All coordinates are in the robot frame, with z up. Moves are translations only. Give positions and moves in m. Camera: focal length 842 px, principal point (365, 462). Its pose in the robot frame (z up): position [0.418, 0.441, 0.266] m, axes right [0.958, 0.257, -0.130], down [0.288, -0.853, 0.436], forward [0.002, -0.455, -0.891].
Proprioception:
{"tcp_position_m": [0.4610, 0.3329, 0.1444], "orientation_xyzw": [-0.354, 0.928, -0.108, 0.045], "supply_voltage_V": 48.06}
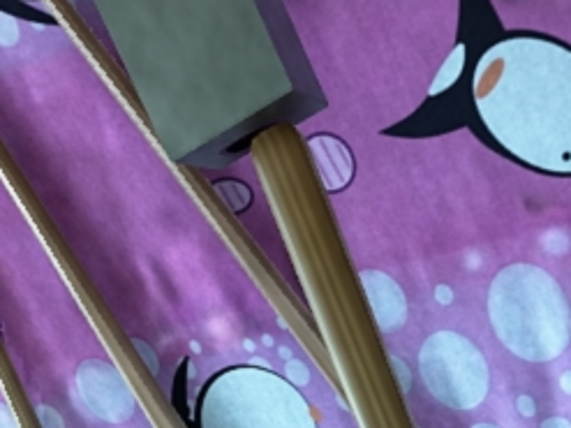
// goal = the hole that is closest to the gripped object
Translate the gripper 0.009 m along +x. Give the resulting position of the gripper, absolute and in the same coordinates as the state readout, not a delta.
[0.4700, 0.3329, 0.1444]
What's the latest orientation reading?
[-0.354, 0.928, -0.108, 0.045]
